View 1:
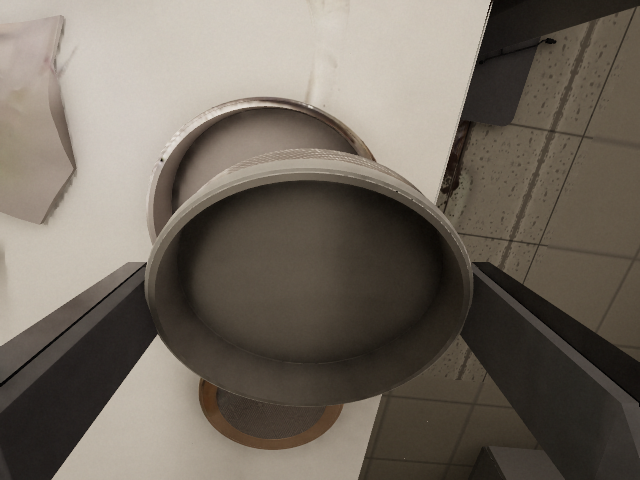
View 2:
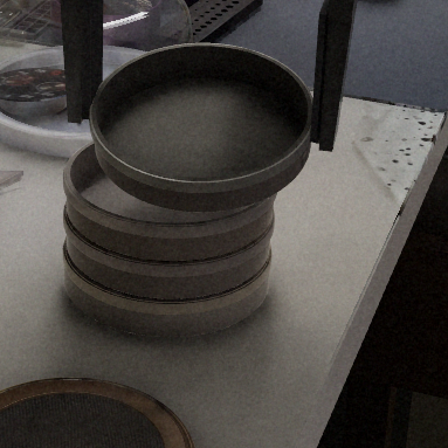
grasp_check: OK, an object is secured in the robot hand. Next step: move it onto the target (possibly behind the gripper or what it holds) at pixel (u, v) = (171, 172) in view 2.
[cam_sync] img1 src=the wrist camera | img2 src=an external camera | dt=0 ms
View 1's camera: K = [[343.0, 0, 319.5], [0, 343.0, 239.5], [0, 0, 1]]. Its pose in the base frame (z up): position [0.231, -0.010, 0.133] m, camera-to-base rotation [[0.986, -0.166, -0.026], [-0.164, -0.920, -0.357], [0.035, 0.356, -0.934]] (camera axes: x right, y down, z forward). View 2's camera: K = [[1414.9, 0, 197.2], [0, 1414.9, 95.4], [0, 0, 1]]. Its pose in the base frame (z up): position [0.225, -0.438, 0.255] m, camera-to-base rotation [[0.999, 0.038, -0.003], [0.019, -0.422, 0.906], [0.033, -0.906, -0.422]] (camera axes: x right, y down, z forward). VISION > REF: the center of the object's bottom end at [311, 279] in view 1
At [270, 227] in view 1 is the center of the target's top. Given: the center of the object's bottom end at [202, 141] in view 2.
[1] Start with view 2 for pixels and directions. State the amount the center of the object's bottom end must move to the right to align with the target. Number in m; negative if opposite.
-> -0.010
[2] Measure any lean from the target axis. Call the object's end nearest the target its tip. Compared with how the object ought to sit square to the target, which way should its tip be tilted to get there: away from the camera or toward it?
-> Toward it
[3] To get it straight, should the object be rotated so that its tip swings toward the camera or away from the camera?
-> Toward the camera
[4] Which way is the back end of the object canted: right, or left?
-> It's canted left.
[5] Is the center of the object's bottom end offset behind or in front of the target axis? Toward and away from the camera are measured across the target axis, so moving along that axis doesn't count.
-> in front
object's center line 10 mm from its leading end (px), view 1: [311, 308]
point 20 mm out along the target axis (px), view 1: [261, 256]
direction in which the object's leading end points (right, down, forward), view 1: [-0.03, -0.56, 0.83]
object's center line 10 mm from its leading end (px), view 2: [202, 115]
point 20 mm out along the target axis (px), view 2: [172, 116]
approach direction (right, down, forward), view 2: [-0.03, 0.91, 0.42]
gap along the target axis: 0.017 m
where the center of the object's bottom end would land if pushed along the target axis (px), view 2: [201, 188]
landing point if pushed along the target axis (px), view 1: [310, 252]
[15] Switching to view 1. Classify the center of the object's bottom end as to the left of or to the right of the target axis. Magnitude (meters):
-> 0.012 m right
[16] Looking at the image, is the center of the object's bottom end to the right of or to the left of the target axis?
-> right
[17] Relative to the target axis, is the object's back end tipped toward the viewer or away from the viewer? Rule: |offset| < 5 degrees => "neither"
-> away
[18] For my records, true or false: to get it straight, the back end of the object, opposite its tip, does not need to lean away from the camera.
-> True
